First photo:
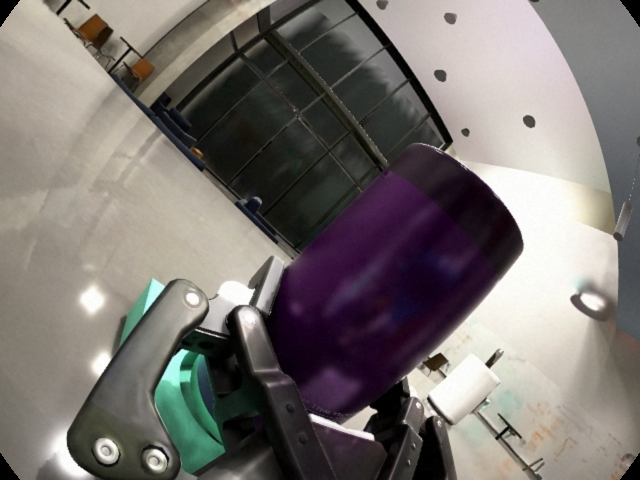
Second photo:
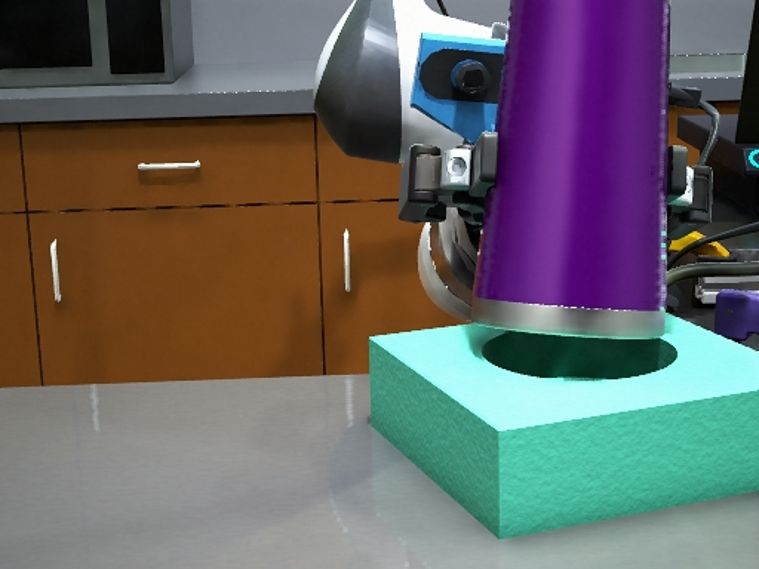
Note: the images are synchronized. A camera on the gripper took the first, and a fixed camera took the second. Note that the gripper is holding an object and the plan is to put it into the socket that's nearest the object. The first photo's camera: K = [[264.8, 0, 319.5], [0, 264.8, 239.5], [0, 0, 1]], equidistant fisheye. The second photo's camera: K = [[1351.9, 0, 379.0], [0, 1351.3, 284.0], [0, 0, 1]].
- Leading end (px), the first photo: (253, 397)
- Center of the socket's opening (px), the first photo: (238, 397)
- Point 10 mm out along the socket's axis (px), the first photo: (248, 390)
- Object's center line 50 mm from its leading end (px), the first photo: (305, 356)
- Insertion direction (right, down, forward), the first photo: [-0.71, 0.71, 0.03]
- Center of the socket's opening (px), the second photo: (578, 350)
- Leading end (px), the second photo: (566, 329)
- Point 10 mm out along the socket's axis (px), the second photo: (578, 328)
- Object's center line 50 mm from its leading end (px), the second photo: (574, 215)
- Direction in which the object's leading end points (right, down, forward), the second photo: [-0.06, 1.00, 0.05]
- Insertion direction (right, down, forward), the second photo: [0.03, 0.97, 0.24]
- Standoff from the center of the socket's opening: 9.0 mm
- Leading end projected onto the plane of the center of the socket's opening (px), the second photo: (566, 349)
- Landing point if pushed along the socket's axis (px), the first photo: (244, 404)
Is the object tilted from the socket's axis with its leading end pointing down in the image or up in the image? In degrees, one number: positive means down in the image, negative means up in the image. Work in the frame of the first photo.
-1
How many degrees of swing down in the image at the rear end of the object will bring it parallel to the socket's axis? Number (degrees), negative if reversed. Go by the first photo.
-1
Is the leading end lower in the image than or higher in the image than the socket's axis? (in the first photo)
Lower
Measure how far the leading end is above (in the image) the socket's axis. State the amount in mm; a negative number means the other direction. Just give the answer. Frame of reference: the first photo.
-5.6
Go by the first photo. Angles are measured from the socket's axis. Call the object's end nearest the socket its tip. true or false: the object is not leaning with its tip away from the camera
false
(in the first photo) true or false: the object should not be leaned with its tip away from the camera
true
